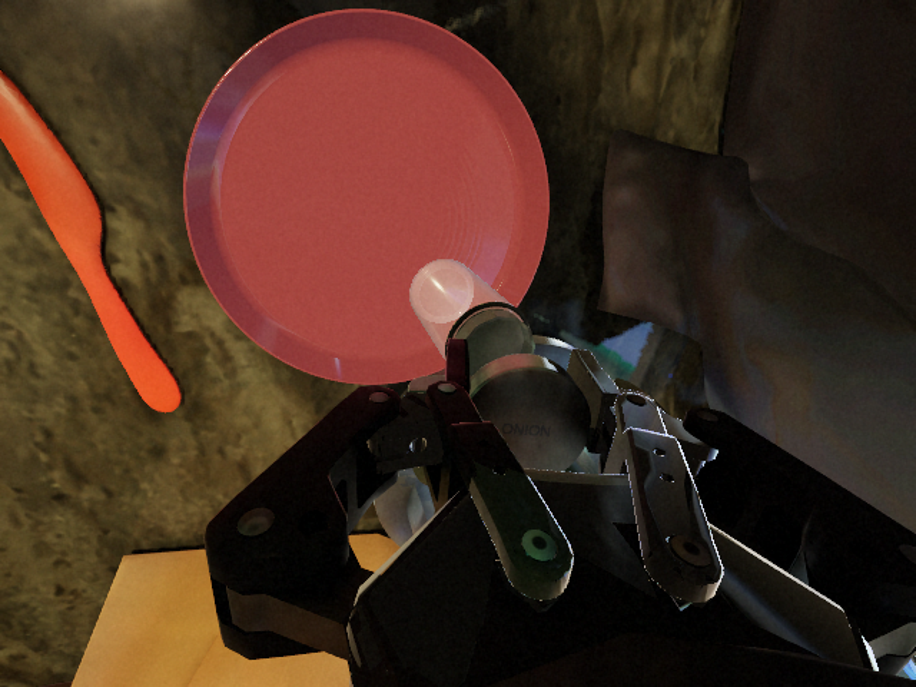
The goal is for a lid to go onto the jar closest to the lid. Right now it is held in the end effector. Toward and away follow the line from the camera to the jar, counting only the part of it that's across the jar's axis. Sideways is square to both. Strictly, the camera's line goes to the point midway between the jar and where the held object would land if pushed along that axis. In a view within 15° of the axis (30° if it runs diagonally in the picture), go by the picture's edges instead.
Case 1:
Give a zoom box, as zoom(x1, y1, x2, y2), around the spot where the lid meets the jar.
zoom(340, 240, 620, 520)
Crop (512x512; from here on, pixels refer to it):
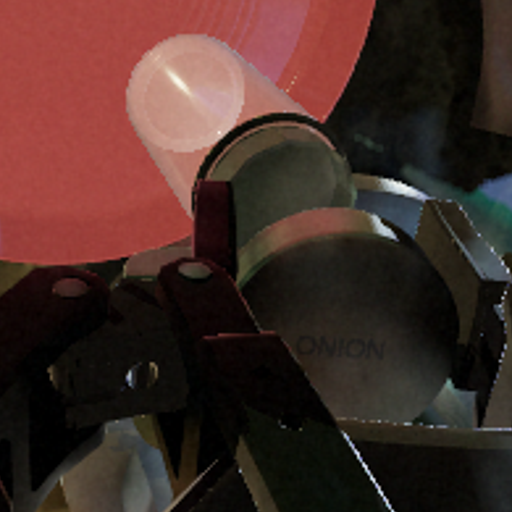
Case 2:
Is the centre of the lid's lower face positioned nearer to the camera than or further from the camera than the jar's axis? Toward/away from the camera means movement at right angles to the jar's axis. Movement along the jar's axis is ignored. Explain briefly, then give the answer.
Leading end at (328, 313), jar at (287, 209)
Gap along the axis ≈ 45.9 mm
Pushed straight on, it lands at (245, 207)
Its miss has a component of 28.3 px nearer to the camera
Scale that way ≈ 3.37 px/mm
Offset = 28.3 / 3.37 = 8.4 mm
Answer: Nearer
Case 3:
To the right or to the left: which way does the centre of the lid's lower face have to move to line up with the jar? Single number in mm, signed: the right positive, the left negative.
7.6
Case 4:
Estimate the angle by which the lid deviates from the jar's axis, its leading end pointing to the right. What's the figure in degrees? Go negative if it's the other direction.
8
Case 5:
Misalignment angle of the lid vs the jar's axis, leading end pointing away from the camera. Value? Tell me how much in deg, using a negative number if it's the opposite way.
16
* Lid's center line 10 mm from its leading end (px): (337, 338)
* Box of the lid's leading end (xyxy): [216, 207, 440, 410]
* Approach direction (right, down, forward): [-0.31, -0.42, 0.85]
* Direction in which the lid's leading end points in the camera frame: [-0.03, -0.31, 0.95]
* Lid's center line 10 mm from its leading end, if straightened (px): (351, 343)
